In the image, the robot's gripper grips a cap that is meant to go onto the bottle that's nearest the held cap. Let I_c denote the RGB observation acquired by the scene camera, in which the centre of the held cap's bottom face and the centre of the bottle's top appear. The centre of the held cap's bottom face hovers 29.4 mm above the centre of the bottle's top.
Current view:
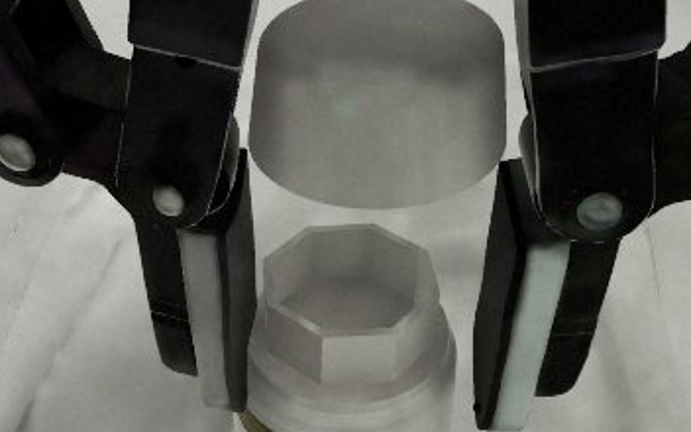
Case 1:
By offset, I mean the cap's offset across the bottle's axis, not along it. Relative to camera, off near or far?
Near

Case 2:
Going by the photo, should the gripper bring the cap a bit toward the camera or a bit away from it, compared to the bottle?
A bit away from the camera, 5.3 mm.

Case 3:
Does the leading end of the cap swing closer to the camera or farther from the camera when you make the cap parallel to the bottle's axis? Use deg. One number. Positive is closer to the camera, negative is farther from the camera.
-1
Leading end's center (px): (375,131)
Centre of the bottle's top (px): (349,276)
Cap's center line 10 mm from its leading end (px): (379,59)
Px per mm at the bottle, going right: 6.5
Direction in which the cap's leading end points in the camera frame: [0.07, 0.73, 0.68]
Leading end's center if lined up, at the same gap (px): (359,109)
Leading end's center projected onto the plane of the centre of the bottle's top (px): (362,300)
